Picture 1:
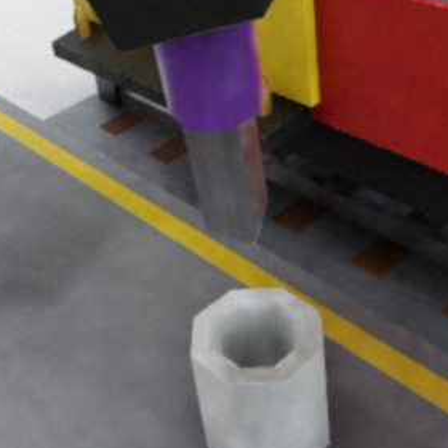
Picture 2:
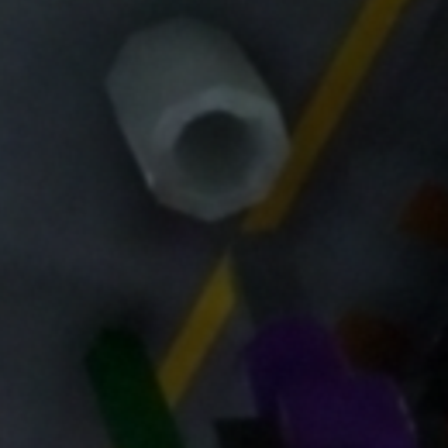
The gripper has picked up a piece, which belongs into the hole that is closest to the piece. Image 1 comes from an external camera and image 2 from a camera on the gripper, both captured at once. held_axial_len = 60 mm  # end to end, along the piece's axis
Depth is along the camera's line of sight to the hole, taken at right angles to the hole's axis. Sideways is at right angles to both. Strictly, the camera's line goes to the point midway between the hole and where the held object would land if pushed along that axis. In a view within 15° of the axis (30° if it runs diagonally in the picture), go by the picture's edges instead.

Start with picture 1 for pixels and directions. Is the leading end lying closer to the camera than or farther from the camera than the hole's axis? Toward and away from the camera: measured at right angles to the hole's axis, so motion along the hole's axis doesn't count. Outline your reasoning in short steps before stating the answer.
Picture 1: leading end at (240, 229), hole at (256, 332)
Picture 2: leading end at (252, 246), hole at (217, 154)
Let g be the gap along the axis, d the offset away from picture 1's camera, and s the offset to the right in picture 1
s ≈ -0.5 mm
In picture 1 it looks 15.3 mm out along the axis: 0.7 g + 0.71 d = 15.3
In picture 2 it looks -2.1 mm across the axis (right is positive): 1.0 d - 0.07 s = -2.1
Solving: g = 24.0 mm, d = -2.1 mm
Final answer: closer

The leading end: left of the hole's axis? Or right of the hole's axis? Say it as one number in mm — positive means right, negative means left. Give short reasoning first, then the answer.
Leading end at (240, 229), hole at (256, 332)
Gap along the axis ≈ 24.0 mm
Pushed straight in, it lands at (254, 341)
Its miss has a component of 2.9 px left
Scale that way ≈ 5.94 px/mm
Offset = 2.9 / 5.94 = 0.5 mm
Final answer: -0.5

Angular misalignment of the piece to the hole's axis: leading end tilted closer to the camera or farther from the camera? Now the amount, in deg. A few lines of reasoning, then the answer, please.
If it were straight, the piece would be seen about 52° from end-on
It's seen about 45° from end-on
Its rear end leans 52 - 45 = 7° closer to the camera, so its leading end points farther from the camera
Final answer: farther, 7 deg
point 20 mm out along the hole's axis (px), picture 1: (244, 240)
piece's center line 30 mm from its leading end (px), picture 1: (209, 68)
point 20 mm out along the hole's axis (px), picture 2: (259, 226)
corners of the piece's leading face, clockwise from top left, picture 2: (226, 228), (276, 222), (279, 264), (230, 270)
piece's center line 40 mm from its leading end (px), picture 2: (320, 447)
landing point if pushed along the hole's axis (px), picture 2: (203, 158)
